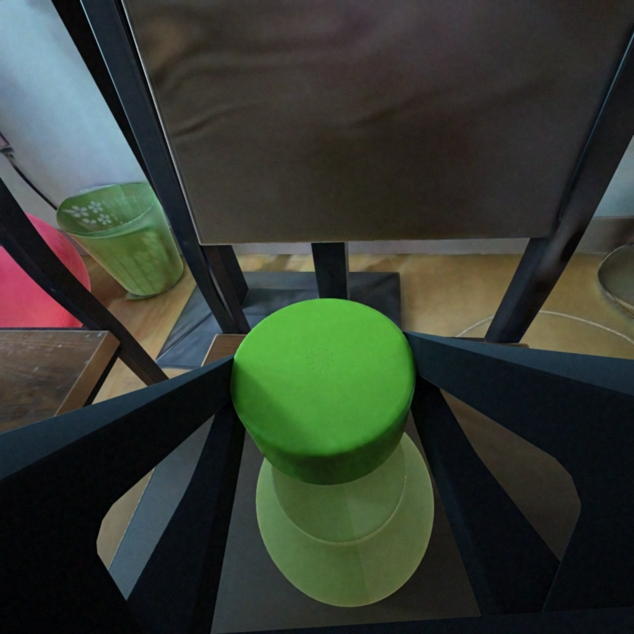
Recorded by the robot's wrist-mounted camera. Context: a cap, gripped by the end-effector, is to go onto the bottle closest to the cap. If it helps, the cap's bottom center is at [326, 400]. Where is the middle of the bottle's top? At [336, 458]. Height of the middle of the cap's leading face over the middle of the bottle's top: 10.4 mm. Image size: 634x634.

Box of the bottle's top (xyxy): [269, 395, 406, 542]
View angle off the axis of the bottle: 16°
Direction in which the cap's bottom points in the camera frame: [0.10, 0.69, 0.72]
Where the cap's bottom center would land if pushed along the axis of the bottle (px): [329, 414]
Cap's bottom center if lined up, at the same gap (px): [334, 447]
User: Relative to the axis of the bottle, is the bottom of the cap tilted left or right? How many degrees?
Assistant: Left, 1°
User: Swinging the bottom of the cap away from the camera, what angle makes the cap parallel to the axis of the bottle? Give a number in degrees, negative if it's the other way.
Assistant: 3
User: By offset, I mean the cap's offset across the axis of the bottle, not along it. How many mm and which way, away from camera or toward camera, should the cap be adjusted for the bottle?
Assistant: 14.2 mm toward the camera.
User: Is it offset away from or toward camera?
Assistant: Away
